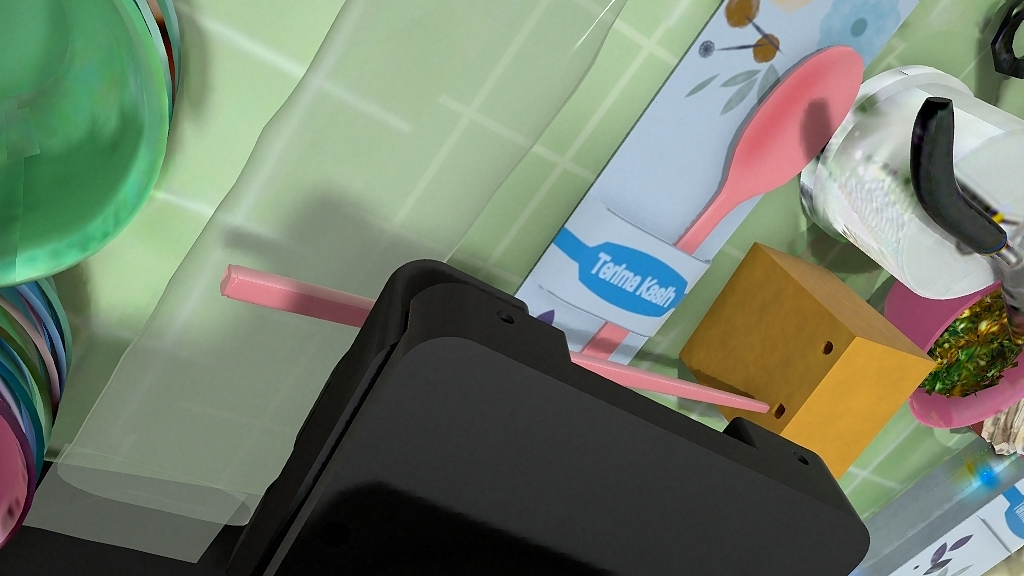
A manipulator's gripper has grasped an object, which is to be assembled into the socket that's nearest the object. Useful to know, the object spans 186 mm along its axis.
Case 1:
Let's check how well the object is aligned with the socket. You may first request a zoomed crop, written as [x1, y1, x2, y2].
[670, 330, 800, 460]
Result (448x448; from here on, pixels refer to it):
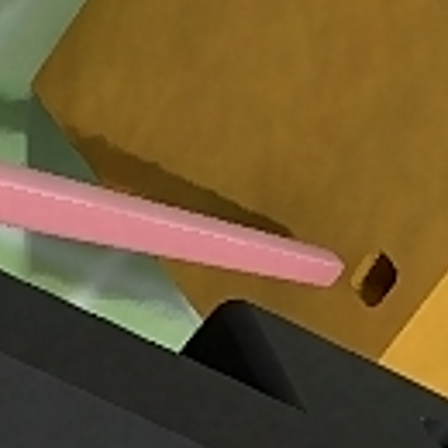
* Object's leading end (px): (327, 268)
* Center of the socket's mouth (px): (374, 278)
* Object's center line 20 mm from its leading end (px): (201, 238)
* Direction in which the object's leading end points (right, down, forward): [0.79, 0.23, 0.57]
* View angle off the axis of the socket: 42.4°
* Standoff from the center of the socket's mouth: 2.9 mm
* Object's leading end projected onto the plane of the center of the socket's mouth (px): (347, 273)
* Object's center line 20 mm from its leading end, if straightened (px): (181, 231)
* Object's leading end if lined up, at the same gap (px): (354, 273)

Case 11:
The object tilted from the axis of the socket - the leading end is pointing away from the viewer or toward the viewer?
Away

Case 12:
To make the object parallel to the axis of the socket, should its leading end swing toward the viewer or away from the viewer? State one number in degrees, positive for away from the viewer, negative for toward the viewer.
-7.6

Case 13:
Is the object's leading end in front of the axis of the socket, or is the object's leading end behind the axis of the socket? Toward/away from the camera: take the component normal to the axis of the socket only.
Behind

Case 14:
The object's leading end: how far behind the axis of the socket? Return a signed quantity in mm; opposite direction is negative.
3.5
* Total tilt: 7.6°
